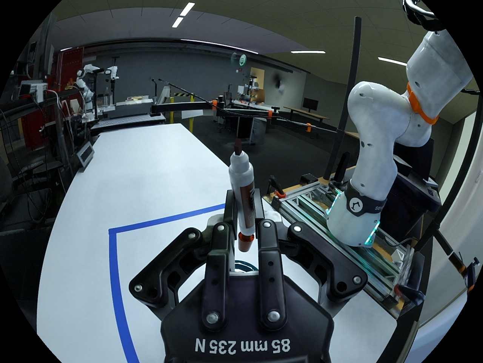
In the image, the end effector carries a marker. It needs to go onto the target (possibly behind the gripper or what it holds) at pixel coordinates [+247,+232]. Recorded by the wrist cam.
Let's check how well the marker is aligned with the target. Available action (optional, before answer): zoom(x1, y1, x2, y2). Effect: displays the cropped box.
zoom(200, 160, 300, 260)
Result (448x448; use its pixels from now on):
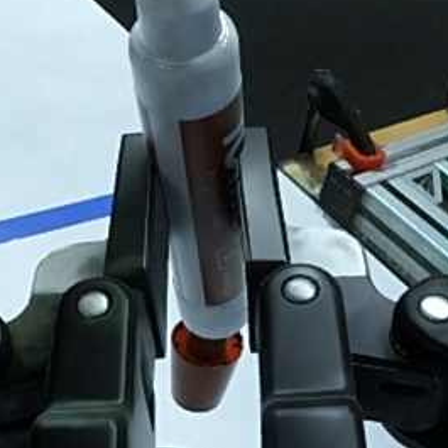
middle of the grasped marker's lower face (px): [215, 306]
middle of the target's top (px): [210, 325]
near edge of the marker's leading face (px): [211, 339]
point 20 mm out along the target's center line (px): [222, 267]
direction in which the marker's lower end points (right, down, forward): [0.09, 0.67, 0.74]
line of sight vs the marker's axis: 27°
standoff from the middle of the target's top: 7 mm
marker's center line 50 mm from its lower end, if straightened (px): [248, 136]
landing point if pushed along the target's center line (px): [212, 324]

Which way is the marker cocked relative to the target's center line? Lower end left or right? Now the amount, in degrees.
right, 8°

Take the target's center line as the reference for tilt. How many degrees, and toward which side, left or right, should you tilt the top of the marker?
8 degrees, right

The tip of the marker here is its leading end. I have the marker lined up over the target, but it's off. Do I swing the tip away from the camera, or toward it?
Toward the camera.

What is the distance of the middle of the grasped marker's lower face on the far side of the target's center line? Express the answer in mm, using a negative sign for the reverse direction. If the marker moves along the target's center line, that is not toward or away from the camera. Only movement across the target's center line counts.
0
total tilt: 21°
